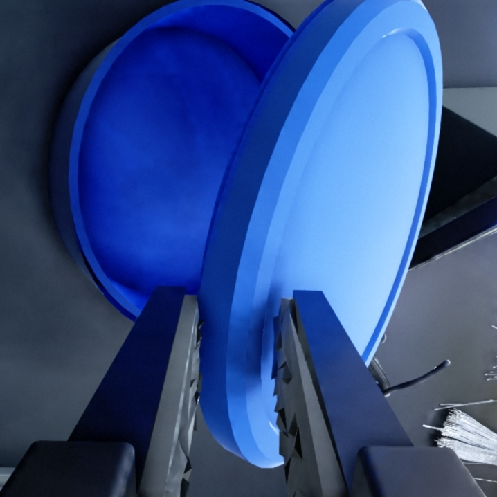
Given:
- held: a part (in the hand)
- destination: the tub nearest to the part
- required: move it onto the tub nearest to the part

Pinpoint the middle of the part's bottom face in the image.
(331, 235)

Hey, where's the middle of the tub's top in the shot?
(230, 179)

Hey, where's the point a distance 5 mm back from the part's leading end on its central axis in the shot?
(352, 241)

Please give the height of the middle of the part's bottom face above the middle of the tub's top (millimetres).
39.3 mm

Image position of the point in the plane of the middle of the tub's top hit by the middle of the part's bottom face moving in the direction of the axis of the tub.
(222, 206)

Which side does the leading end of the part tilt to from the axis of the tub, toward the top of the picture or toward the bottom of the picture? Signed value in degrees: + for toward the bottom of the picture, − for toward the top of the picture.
-1

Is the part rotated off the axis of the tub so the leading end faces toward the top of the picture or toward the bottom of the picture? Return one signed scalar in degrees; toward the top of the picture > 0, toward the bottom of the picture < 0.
1

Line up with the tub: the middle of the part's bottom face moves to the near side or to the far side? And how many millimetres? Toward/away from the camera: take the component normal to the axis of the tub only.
far side, 0.5 mm

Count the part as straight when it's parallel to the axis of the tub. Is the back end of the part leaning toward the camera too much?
No

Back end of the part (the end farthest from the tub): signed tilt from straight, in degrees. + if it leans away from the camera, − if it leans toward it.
17°
